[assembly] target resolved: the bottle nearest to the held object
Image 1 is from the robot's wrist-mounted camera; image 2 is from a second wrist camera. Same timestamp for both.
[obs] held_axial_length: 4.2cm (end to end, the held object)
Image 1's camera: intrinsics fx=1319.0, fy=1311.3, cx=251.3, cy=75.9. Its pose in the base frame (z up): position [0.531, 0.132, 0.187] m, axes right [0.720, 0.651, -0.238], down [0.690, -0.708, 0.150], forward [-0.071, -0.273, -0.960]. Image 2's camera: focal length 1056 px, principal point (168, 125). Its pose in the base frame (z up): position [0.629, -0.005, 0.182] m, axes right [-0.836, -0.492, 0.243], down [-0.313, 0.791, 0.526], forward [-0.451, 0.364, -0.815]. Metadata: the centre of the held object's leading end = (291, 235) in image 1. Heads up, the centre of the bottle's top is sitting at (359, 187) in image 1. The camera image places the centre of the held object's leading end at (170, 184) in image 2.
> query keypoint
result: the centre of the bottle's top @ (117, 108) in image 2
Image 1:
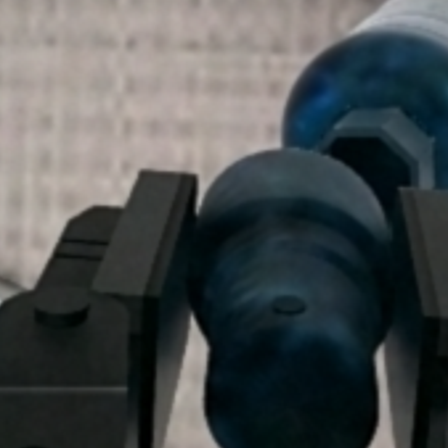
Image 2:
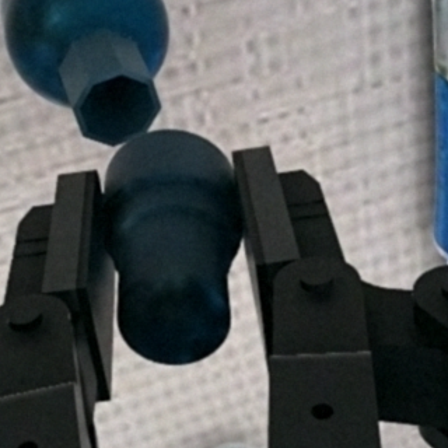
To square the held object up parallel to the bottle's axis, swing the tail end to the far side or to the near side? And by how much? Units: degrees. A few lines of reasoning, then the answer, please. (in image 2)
Leading end at (170, 184)
30 mm back along its center line: (178, 279)
If it were straight, that would be at (215, 289)
The difference has a component of 20.5 px to the near side
At about 4.51 px/mm, that's 20.5 / 4.51 = 4.5 mm
Its tail end leans asin(4.5 / 30) = 9° that way, so its leading end points to the far side
Final answer: far side, 9°
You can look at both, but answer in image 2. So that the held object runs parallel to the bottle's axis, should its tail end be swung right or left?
right
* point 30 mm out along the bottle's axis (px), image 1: (321, 242)
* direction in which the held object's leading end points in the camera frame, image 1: [0.06, -0.28, 0.96]
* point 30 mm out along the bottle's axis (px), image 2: (150, 191)
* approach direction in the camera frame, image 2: [-0.24, -0.53, 0.81]
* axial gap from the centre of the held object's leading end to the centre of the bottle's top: 29.1 mm
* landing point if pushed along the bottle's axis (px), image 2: (136, 104)
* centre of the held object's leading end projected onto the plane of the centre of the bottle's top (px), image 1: (332, 183)
